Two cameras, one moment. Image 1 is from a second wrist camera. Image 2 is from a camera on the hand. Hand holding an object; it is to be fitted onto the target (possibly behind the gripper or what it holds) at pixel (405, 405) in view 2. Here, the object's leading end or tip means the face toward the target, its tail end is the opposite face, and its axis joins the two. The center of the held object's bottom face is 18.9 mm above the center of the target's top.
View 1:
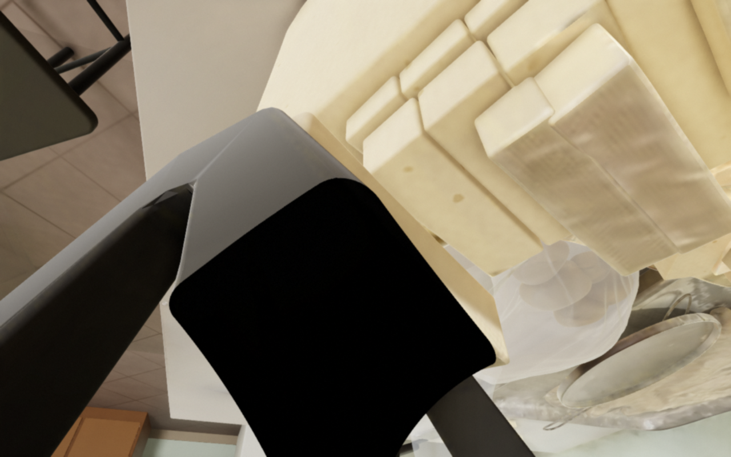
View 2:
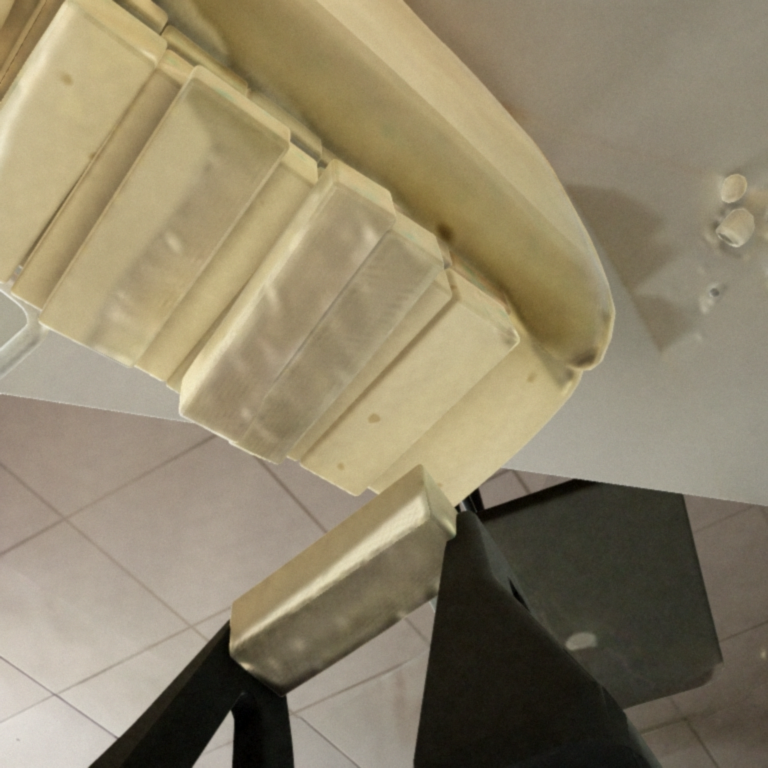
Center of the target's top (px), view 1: [463, 219]
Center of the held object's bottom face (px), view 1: [372, 240]
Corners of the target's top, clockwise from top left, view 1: [360, 180], [421, 131], [547, 251], [490, 278]
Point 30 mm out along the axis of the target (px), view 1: [495, 348]
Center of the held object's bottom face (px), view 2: [345, 562]
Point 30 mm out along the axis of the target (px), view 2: [425, 513]
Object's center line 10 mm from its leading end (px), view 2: [347, 604]
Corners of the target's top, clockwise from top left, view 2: [461, 295], [522, 341], [358, 500], [296, 465]
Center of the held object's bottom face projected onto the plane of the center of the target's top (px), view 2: [340, 494]
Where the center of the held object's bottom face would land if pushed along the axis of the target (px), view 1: [371, 166]
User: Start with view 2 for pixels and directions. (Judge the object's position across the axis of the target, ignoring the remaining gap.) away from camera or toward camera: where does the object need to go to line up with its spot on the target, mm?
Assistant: toward camera, 20.4 mm
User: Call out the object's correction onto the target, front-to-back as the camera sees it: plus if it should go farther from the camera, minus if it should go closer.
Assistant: -20.4 mm
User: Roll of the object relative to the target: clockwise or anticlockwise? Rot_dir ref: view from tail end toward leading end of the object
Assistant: Clockwise
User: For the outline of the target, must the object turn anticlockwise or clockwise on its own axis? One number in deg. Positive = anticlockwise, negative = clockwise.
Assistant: 7
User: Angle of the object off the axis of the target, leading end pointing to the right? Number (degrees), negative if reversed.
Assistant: 1
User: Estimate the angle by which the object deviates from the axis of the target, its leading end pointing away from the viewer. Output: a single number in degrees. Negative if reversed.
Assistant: -1
